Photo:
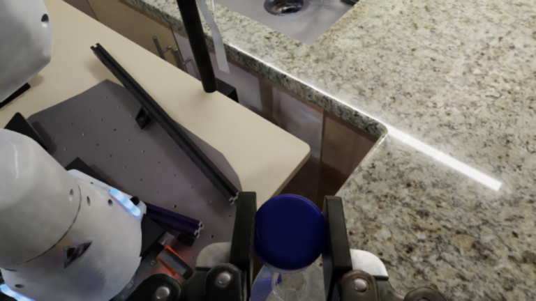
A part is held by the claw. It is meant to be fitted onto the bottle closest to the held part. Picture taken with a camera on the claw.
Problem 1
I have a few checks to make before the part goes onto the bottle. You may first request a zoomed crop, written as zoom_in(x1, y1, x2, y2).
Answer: zoom_in(240, 161, 380, 301)
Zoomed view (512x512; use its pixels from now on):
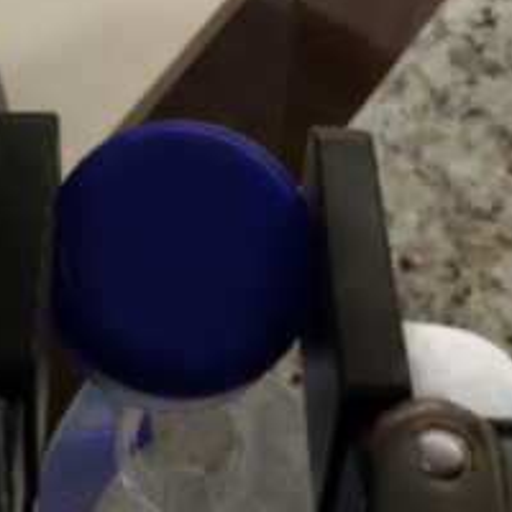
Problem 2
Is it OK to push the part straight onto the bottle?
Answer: Not yet. Swing the part's upper end 5 deg to the left and 9 deg toward the top of the picture, pivoting on its bottom. Shift the part 1.1 mm to the left and 12.1 mm toward the top of the picture. Then push it straight on.
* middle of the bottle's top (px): (185, 424)
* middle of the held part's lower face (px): (171, 286)
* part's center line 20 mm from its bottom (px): (180, 251)
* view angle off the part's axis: 11 deg
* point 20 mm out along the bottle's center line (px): (182, 396)
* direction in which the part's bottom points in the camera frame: [0.00, 0.42, 0.91]
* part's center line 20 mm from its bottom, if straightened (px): (164, 223)
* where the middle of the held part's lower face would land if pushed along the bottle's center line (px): (193, 488)
